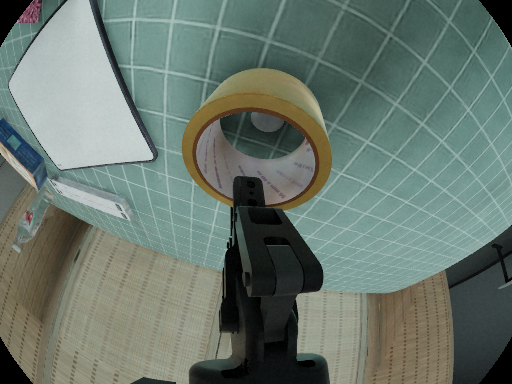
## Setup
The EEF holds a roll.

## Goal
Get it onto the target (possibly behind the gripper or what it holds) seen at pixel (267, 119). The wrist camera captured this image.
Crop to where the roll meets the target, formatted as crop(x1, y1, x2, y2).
crop(170, 50, 350, 230)
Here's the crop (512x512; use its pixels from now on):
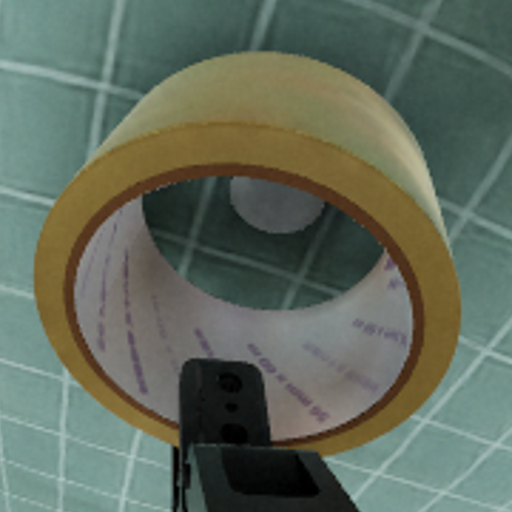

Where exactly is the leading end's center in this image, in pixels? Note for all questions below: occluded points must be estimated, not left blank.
(265, 210)

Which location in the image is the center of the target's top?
(276, 197)

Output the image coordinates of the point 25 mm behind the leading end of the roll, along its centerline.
(255, 258)

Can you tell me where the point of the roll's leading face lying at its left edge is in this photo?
(107, 180)

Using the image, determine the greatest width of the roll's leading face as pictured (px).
326 px

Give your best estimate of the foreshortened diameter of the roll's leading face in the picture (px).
279 px

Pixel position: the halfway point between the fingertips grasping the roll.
(215, 413)

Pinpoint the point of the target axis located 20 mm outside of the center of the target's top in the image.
(268, 232)

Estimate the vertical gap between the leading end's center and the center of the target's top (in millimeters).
8 mm

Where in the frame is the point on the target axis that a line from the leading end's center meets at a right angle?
(273, 210)

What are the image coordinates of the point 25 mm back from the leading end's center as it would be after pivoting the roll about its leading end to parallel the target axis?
(254, 260)

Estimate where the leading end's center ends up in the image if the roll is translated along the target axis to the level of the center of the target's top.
(269, 197)

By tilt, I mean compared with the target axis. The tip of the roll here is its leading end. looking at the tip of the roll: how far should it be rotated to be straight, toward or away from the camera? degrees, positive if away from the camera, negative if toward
-2°

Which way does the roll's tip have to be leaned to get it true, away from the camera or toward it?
Toward

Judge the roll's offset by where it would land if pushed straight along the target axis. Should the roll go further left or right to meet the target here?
right

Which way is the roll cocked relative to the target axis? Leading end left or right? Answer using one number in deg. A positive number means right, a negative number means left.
0

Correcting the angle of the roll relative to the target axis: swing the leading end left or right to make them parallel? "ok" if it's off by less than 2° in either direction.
ok

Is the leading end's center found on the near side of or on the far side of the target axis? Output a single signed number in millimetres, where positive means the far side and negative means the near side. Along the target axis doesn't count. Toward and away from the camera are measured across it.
+1

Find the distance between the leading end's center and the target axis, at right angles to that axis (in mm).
2 mm
